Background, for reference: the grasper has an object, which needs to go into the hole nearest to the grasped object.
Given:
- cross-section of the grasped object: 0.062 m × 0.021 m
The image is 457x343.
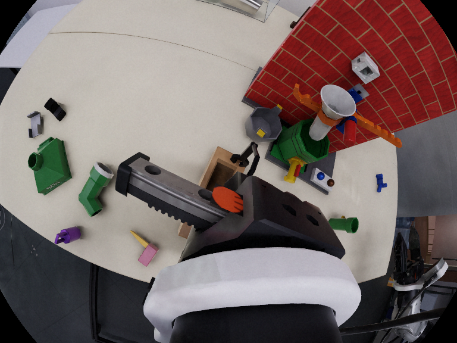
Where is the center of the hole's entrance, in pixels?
[215, 189]
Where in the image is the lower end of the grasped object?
[228, 184]
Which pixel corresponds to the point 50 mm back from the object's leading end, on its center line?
[241, 173]
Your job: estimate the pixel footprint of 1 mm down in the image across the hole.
0.8
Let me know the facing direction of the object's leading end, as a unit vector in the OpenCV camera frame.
[-0.25, 0.26, 0.93]
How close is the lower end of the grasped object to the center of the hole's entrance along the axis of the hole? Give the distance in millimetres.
Hard to tell from nearly end-on: probably 6 to 28 mm. A side view would help.
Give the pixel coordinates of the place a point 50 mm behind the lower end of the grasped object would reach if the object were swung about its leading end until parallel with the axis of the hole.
[244, 180]
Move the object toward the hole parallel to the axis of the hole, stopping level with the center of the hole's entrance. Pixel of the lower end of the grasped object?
[224, 185]
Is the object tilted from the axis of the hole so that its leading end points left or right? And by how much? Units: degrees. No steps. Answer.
Right, 2.3°
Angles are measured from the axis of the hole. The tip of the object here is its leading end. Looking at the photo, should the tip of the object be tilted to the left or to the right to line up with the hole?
To the left.
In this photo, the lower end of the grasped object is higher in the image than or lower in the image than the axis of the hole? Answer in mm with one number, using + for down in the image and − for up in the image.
-5.3
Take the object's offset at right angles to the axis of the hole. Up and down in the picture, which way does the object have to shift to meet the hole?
Down
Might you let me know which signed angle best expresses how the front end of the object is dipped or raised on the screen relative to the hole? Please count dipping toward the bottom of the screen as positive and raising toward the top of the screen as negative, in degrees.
+6.6°
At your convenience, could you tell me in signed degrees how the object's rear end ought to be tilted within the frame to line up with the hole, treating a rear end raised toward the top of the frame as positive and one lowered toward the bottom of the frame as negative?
-6.6°
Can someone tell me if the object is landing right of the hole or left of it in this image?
It's landing right of it.
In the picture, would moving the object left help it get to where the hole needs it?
Yes
